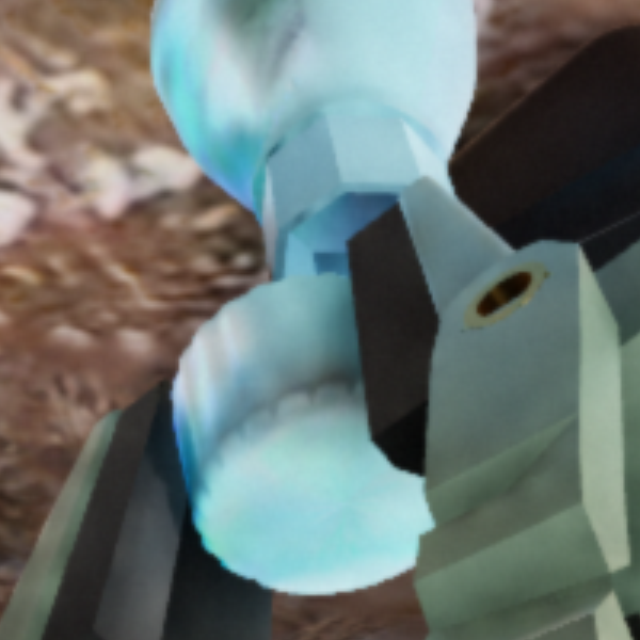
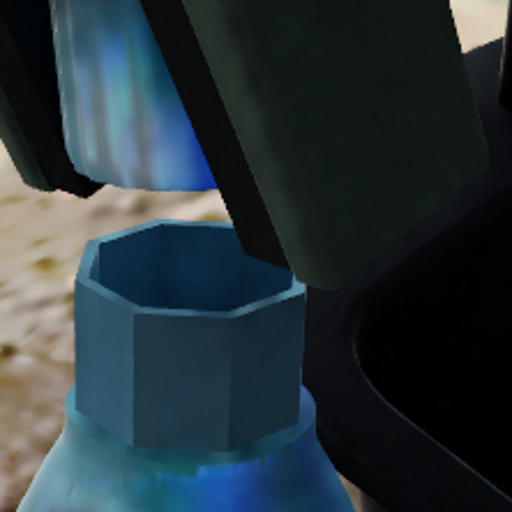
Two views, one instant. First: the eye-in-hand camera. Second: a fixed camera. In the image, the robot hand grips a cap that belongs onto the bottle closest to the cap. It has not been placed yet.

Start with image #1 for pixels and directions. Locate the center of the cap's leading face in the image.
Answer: [306, 385]
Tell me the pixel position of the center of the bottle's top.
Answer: [369, 262]
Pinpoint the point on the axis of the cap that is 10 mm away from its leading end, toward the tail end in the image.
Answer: [324, 442]
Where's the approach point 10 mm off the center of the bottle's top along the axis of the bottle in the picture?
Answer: [381, 314]
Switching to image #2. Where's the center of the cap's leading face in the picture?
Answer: [224, 142]
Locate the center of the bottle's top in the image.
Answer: [193, 266]
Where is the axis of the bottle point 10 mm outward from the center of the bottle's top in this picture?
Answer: [195, 181]
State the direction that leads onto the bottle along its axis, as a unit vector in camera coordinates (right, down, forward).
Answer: [-0.01, 0.90, 0.44]
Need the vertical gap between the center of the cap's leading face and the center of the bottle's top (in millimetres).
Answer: 18.5
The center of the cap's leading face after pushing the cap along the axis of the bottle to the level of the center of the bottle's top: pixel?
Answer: [219, 307]
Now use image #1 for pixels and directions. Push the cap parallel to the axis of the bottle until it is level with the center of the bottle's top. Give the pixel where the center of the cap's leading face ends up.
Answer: [291, 283]
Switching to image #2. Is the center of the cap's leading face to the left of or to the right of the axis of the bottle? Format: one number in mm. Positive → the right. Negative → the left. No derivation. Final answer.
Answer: 2.9
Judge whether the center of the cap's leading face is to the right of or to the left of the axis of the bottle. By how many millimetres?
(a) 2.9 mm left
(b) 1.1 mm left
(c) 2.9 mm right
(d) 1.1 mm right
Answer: c
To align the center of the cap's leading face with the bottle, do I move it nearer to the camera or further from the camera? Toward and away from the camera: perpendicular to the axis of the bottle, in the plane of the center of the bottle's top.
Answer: further
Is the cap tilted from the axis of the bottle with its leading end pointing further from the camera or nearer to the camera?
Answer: nearer
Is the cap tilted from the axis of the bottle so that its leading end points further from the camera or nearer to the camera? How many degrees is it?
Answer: 5 degrees nearer
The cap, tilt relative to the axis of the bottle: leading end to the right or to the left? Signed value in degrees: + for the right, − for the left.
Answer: 7
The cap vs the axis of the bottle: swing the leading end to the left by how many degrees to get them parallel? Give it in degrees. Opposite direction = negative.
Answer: 7
